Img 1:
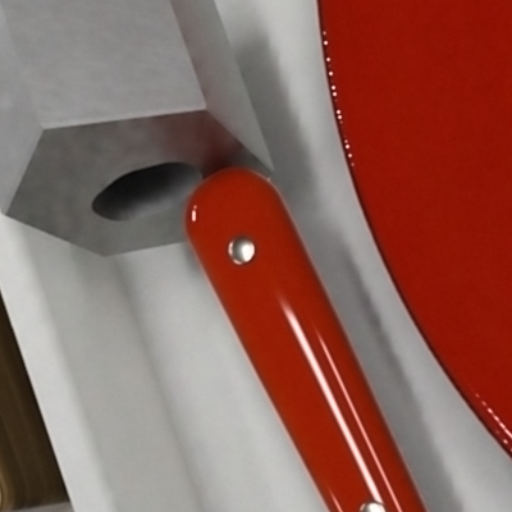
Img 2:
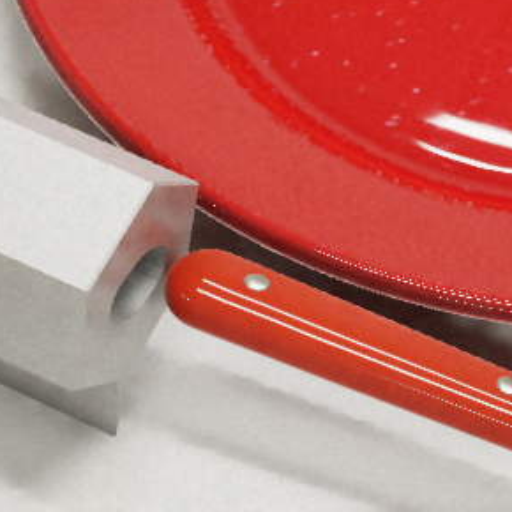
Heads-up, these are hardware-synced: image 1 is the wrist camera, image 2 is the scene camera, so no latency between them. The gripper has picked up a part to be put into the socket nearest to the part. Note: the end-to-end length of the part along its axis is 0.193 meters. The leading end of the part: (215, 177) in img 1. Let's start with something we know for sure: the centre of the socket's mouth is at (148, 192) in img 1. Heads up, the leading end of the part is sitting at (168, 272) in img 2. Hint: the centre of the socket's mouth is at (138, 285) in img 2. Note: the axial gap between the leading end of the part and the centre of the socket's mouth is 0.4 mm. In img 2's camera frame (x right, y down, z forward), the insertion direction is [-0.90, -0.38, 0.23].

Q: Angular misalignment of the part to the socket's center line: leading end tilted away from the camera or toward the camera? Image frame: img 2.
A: Toward
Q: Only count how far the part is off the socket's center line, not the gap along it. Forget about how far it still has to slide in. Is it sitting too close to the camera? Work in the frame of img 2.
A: No
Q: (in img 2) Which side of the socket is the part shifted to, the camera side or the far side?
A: The far side, 11 mm.
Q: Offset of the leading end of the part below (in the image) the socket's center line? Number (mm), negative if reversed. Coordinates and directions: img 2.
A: -4
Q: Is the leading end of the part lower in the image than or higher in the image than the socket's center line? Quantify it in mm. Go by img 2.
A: Higher, 4 mm
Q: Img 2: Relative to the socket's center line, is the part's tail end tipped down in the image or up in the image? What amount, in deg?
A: Up, 2.2 degrees
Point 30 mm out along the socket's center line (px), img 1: (201, 349)
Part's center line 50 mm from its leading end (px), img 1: (335, 425)
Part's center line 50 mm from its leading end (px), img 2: (415, 371)
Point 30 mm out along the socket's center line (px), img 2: (284, 350)
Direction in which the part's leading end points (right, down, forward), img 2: [-0.93, -0.36, 0.12]
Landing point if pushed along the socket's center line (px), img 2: (166, 272)
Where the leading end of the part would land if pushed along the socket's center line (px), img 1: (214, 175)
